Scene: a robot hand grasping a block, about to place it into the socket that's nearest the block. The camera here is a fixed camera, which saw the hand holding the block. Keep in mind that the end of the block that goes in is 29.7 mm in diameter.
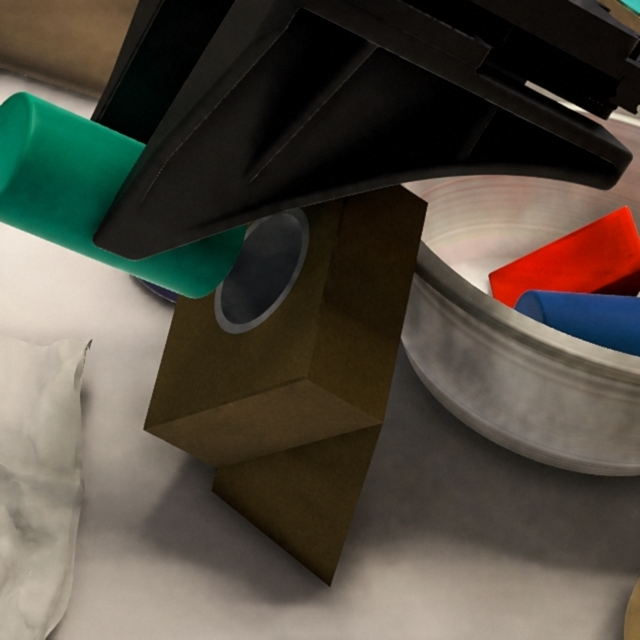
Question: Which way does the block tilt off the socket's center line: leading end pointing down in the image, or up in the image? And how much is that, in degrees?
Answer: Up, 7 degrees
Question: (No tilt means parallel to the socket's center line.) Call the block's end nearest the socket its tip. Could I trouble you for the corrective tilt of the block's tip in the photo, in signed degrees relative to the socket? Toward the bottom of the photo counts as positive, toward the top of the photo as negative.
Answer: +7°
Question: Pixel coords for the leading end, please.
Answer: [214, 242]
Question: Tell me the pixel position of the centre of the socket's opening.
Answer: [260, 268]
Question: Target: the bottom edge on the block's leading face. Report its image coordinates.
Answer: [189, 297]
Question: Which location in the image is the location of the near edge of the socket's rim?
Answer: [287, 284]
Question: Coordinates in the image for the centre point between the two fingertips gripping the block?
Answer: [97, 220]
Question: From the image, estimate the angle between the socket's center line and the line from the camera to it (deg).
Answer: 61 degrees
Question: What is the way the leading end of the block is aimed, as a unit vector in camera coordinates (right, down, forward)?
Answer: [0.79, 0.32, 0.52]
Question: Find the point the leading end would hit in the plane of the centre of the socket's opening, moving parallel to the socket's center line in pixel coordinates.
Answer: [259, 268]
